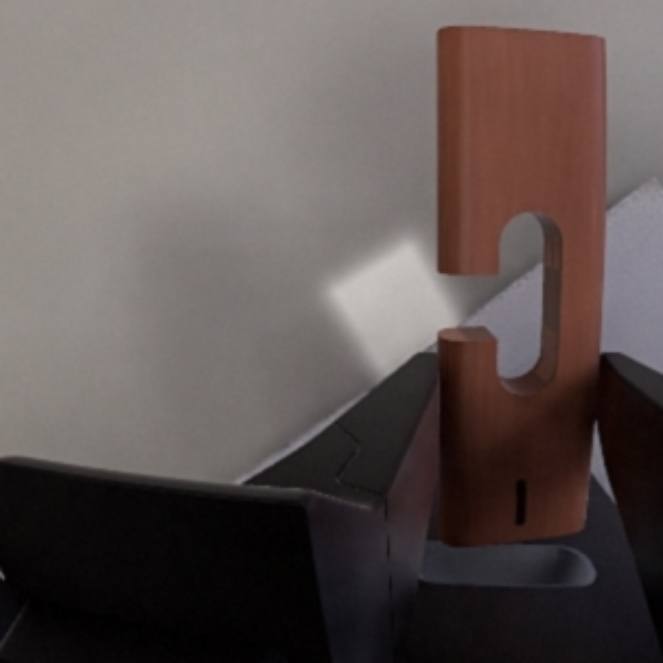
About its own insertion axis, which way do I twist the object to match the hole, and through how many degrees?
Clockwise, through 6 degrees.
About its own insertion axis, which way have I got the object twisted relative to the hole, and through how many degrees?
Counterclockwise, through 6 degrees.
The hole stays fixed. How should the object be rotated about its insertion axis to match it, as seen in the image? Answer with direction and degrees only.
clockwise 6 degrees
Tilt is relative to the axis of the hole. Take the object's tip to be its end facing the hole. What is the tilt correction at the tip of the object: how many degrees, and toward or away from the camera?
6° toward the camera
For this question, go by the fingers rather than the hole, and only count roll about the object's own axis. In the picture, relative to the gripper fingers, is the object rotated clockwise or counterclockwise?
It's rotated counterclockwise.
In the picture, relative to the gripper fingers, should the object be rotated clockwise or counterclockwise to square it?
It should be rotated clockwise.
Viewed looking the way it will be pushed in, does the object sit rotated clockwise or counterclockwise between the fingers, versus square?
counterclockwise
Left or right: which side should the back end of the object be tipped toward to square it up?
Right
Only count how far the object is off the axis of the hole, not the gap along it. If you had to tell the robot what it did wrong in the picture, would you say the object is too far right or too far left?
I'd say it's too far right.
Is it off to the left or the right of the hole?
right
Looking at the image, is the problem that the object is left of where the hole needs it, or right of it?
It's right of it.
